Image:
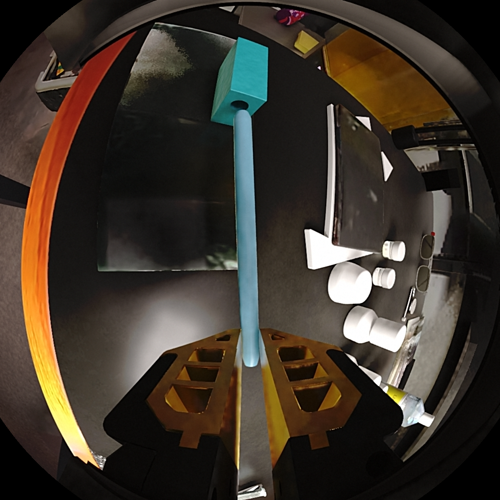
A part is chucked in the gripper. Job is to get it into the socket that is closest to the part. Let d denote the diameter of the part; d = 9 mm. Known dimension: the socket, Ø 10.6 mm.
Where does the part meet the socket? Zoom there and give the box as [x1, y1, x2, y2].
[180, 50, 300, 170]
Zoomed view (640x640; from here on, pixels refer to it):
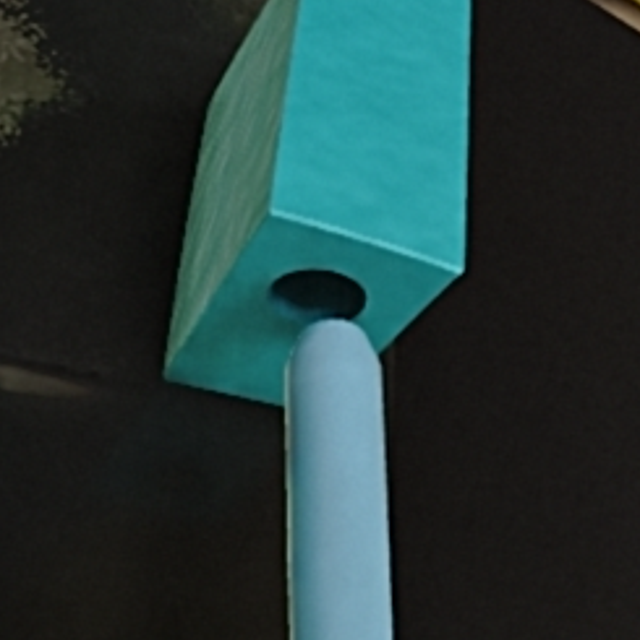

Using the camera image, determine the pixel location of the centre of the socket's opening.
[316, 297]

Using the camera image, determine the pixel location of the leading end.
[331, 341]

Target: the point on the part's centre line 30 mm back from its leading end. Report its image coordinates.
[339, 597]

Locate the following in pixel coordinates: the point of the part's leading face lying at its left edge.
[292, 341]

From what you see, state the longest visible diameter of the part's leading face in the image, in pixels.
79 px

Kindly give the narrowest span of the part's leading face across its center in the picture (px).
47 px

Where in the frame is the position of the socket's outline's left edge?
[266, 295]

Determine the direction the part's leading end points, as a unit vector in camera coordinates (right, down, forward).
[-0.04, -1.00, 0.05]

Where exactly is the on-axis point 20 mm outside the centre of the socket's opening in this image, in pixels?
[302, 451]

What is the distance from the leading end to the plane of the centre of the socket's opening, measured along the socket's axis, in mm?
9.8 mm

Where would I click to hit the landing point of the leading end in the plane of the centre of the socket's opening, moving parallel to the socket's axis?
[338, 268]

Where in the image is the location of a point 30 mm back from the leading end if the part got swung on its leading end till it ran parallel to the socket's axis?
[311, 610]

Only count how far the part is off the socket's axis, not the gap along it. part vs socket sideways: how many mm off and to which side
1.9 mm, right

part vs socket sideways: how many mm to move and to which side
1.9 mm, left

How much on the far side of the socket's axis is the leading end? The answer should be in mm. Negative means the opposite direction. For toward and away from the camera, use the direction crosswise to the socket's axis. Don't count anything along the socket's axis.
-5.8

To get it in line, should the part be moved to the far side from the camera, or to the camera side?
To the far side from the camera, 5.8 mm.

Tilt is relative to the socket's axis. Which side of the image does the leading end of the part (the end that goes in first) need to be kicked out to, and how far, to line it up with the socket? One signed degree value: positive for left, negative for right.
-5°

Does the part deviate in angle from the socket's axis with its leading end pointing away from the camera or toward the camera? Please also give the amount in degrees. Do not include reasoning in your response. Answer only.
away, 6°

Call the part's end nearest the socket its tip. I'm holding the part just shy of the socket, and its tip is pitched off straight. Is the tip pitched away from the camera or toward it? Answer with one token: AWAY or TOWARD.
AWAY

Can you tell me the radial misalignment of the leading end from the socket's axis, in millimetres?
6.1 mm

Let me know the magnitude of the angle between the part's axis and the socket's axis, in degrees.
8°
